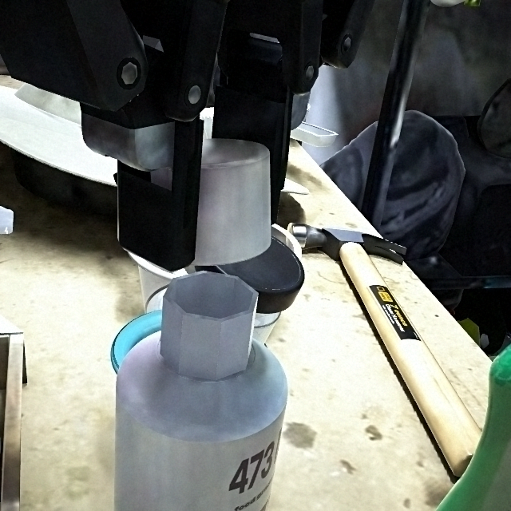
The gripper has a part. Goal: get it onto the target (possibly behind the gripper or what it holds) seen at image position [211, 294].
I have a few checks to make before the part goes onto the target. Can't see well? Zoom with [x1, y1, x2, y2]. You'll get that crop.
[70, 130, 340, 400]
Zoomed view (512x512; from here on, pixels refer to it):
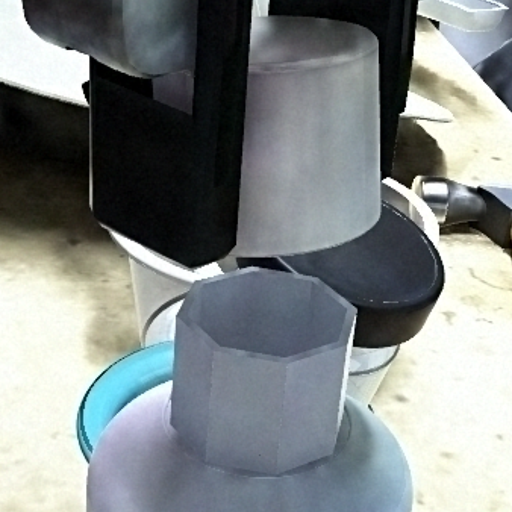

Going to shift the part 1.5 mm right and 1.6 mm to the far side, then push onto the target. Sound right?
No. That move goes the wrong way. Tilt the part's back end 8 degrees right and 6 degrees to the near side, pivoting on its leading end. Move the part 1.5 mm right and 1.6 mm to the near side. Then slide it straight on.
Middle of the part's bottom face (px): (267, 215)
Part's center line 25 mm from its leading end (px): (258, 41)
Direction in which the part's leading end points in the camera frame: [0.02, 0.93, 0.36]
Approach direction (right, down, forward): [-0.11, 0.88, 0.46]
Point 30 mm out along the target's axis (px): (287, 122)

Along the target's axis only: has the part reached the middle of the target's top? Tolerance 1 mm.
No
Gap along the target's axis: 14.9 mm
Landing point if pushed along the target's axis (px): (259, 304)
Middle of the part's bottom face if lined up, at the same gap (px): (277, 221)
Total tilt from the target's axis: 10 degrees
